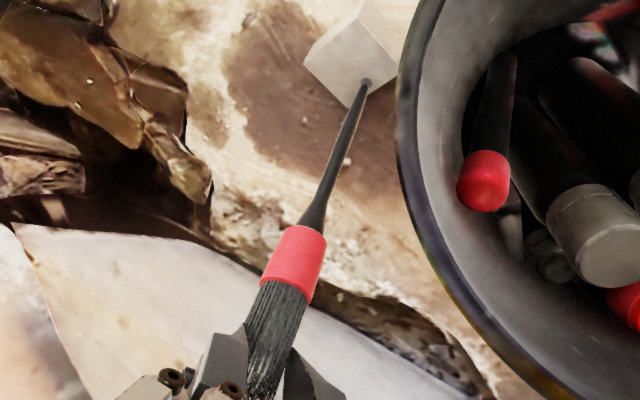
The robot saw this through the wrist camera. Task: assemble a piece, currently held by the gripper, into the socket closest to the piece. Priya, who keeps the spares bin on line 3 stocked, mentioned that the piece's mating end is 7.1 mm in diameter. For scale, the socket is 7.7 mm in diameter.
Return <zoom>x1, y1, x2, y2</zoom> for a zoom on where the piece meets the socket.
<zoom>300, 30, 400, 130</zoom>
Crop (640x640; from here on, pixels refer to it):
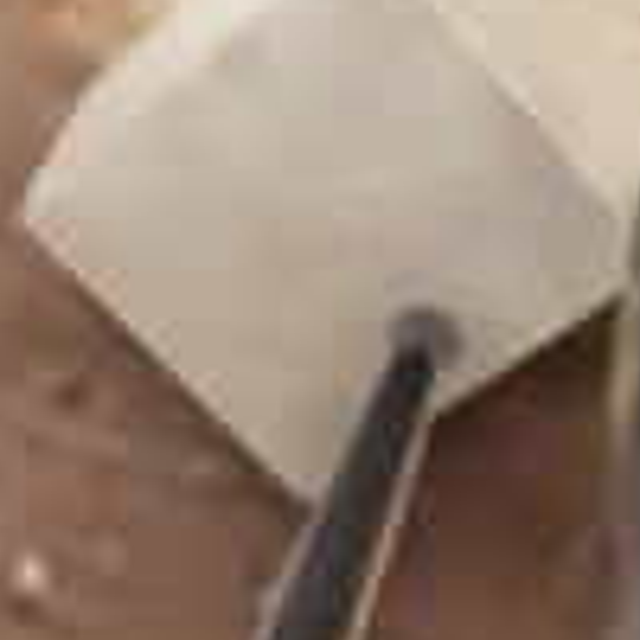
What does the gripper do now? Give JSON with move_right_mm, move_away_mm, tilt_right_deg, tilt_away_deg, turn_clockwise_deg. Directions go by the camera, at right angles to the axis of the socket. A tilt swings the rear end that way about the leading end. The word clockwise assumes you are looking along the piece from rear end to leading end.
{"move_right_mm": 0.0, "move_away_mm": -1.7, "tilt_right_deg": 0, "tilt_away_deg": 2, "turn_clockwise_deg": 0}
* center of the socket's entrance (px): (423, 341)
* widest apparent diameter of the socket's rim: 80 px
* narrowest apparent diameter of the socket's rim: 67 px
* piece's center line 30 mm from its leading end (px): (346, 539)
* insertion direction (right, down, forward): [0.29, -0.74, 0.60]
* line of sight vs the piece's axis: 35 degrees
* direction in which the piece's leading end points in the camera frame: [0.28, -0.72, 0.63]
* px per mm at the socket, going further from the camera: 8.7
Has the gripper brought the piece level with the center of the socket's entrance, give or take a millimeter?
yes
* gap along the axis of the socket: 0.2 mm
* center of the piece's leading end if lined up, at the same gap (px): (423, 342)
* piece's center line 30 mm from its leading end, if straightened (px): (343, 549)
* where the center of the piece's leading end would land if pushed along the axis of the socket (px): (418, 355)
